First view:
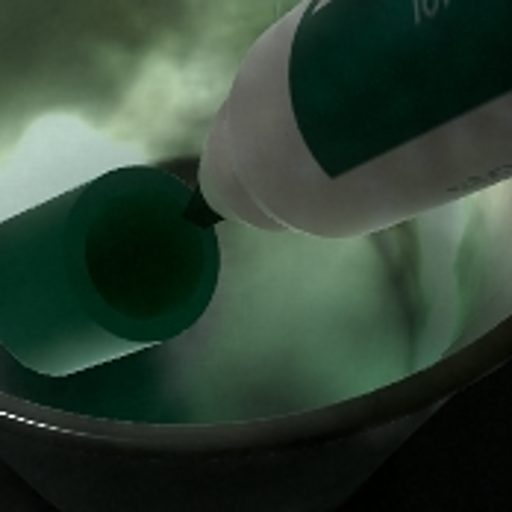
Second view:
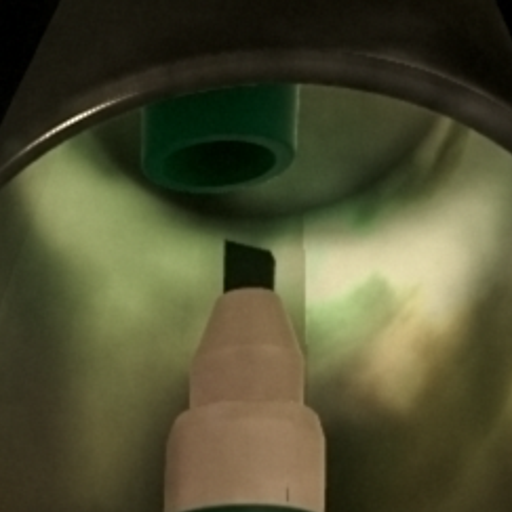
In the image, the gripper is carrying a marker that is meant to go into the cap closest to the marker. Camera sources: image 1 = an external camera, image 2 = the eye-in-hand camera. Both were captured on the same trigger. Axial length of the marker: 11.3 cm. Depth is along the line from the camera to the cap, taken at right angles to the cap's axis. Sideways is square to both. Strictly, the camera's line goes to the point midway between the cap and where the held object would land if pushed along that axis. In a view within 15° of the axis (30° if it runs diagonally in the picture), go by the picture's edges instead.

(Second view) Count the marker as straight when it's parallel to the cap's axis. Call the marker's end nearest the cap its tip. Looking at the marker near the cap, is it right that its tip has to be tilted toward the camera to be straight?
Yes
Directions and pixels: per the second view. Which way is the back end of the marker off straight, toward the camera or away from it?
Toward the camera, by 5°.
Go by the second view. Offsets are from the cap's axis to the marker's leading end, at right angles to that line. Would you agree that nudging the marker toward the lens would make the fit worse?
Yes
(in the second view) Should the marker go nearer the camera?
No
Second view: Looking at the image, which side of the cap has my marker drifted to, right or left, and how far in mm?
Right, 3 mm
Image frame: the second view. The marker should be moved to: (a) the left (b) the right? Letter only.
a
